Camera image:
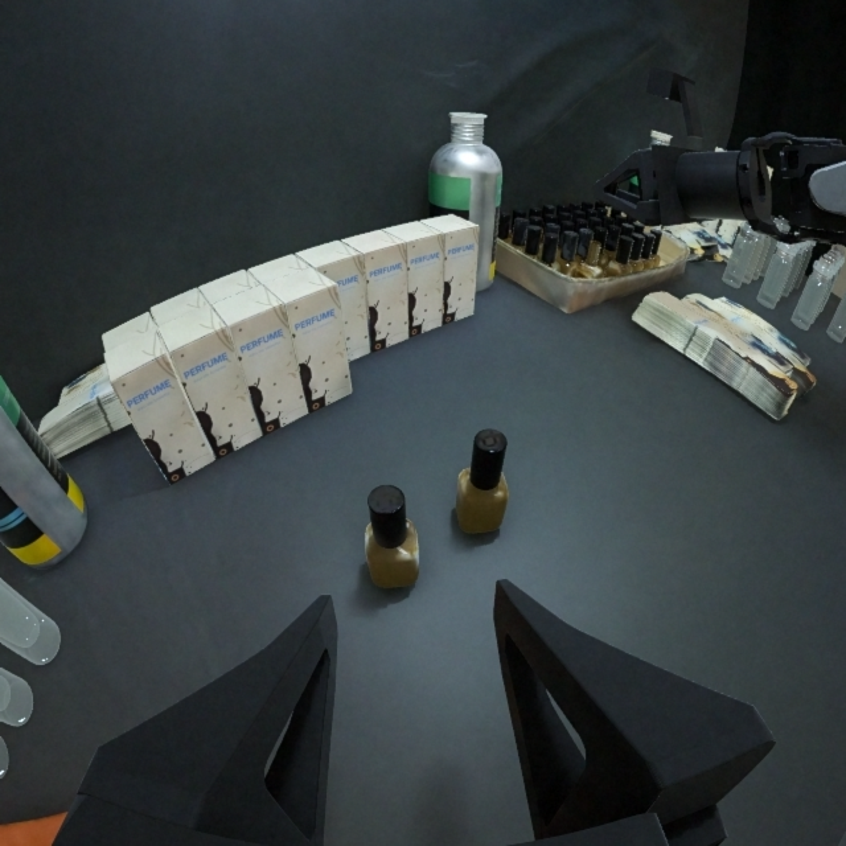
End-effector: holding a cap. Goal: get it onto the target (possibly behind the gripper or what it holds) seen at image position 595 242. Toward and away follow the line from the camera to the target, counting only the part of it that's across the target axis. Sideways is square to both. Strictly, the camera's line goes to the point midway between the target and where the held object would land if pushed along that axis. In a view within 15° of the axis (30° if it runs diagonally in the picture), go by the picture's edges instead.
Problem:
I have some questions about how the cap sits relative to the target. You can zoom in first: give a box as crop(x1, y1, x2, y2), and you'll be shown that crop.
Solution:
crop(520, 130, 660, 270)
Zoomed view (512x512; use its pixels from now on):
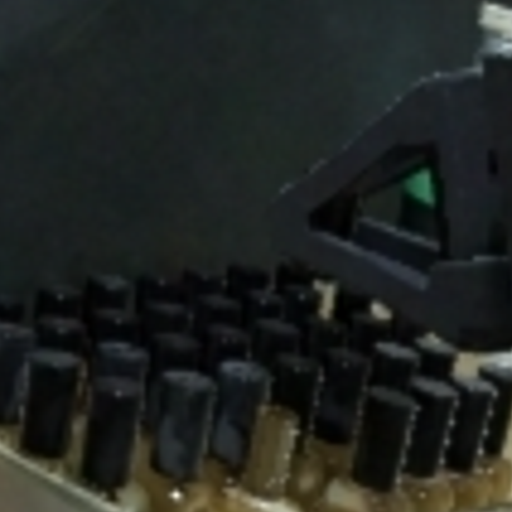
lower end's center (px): (316, 275)
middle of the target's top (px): (278, 413)
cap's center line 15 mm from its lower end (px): (325, 224)
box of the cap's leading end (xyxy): [287, 265, 344, 285]
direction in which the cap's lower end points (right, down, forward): [0.00, 0.69, 0.72]
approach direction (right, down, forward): [0.00, 0.71, 0.70]
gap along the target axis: 43.7 mm
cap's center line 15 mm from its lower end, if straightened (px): (324, 224)
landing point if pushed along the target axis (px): (288, 419)
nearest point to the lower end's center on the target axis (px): (305, 270)
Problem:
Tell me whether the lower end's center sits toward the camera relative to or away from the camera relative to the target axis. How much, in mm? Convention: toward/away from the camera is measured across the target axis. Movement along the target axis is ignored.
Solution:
Can't tell exactly from this view: somewhere between 8.0 mm toward and 11.0 mm away. I'd look again from closer, or from another side.
